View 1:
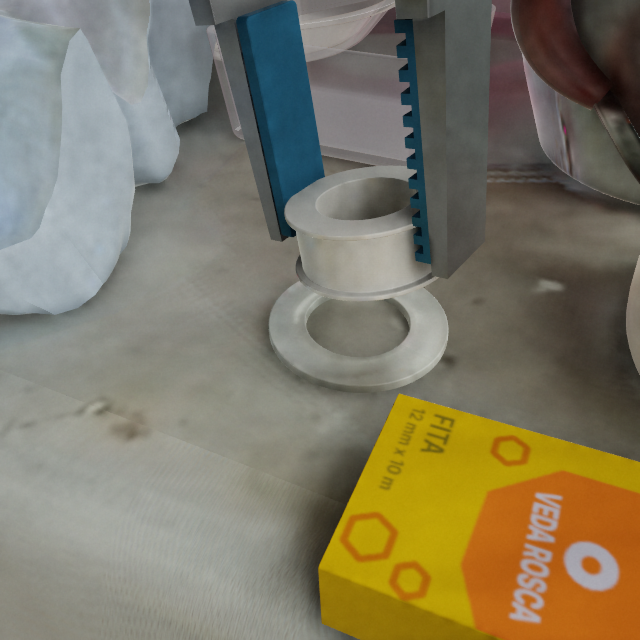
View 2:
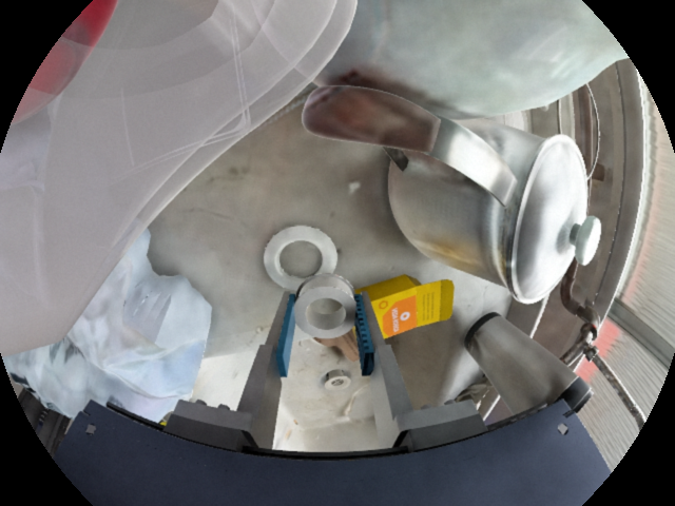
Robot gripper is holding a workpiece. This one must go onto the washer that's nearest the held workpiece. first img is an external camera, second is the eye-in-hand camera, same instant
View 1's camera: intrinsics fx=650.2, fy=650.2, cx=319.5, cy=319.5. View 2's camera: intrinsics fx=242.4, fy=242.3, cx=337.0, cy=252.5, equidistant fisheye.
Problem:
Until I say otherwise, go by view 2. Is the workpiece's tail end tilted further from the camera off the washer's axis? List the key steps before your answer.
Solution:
If it were straight, the workpiece would be seen about 36° from end-on
It's seen about 33° from end-on
Its tail end leans 36 - 33 = 3° nearer to the camera, so its leading end points further from the camera
=> no
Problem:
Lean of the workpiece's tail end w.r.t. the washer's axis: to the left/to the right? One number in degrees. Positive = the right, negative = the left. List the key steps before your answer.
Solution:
Leading end at (325, 299)
10 mm back along its center line: (325, 309)
If it were straight, that would be at (328, 309)
The difference has a component of 2.8 px to the left
At about 1.74 px/mm, that's 2.8 / 1.74 = 1.6 mm
Its tail end leans asin(1.6 / 10) = 9° that way, so its leading end points to the right
=> -9
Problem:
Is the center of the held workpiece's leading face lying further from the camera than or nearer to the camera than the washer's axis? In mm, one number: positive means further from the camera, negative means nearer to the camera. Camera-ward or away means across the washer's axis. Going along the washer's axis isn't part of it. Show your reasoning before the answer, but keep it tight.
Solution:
View 2: leading end at (325, 299), washer at (300, 260)
View 1: leading end at (373, 259), washer at (357, 319)
Let g be the gap along the axis, d the offset away from view 2's camera, and s the offset to the right in view 2
s ≈ 10.2 mm
In view 2 it looks 26.1 mm out along the axis: 0.43 g + 0.9 d - 0.06 s = 26.1
In view 1 it looks 14.1 mm out along the axis: 0.76 g - 0.59 d - 0.27 s = 14.1
Solving: g = 33.0 mm, d = 13.9 mm
=> 13.9
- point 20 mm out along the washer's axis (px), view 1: (358, 262)
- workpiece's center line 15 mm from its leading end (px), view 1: (366, 199)
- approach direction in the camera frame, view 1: [0.03, 0.76, 0.65]
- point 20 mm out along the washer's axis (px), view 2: (302, 273)
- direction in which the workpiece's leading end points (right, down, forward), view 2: [-0.03, -0.38, 0.92]
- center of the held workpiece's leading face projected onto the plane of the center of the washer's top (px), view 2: (318, 273)
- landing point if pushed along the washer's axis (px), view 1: (371, 361)
